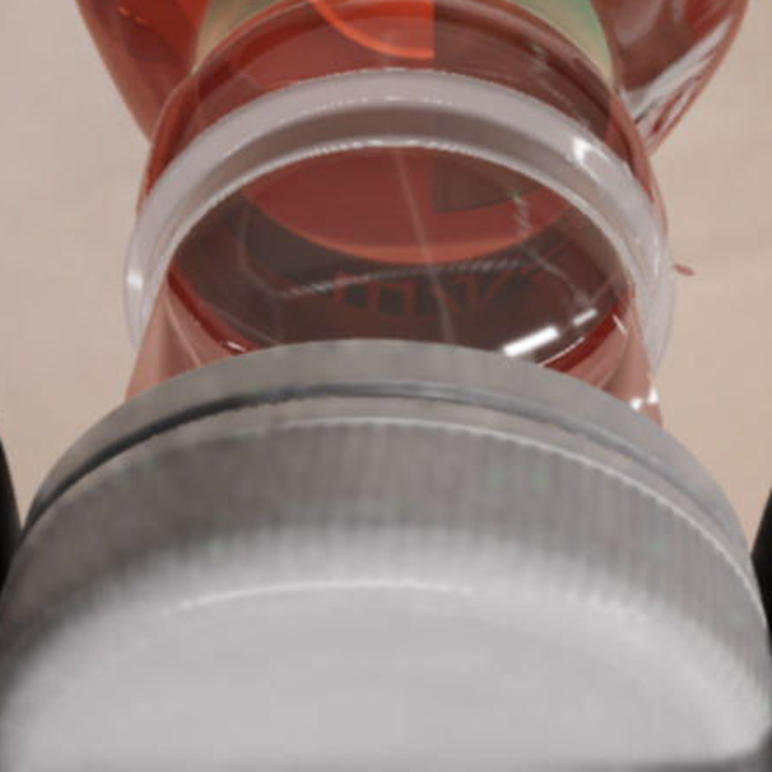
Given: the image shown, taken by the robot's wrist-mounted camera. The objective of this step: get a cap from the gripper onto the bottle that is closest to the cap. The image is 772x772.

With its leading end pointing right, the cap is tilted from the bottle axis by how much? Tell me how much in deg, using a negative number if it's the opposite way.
0
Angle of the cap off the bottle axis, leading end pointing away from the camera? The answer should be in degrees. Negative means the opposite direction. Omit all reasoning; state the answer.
-1
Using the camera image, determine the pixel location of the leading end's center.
(382, 608)
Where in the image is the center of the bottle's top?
(390, 460)
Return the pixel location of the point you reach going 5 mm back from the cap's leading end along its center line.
(379, 688)
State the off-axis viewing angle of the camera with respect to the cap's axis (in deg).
53°
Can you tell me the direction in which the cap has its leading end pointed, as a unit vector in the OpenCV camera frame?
[0.03, -0.58, 0.82]
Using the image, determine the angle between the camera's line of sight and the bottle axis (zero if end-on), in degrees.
46°
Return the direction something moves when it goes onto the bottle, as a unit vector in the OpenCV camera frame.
[0.03, -0.56, 0.83]
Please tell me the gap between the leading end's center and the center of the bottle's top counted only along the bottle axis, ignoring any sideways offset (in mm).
12.9 mm
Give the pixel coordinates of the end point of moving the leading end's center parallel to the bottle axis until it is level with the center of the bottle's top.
(388, 442)
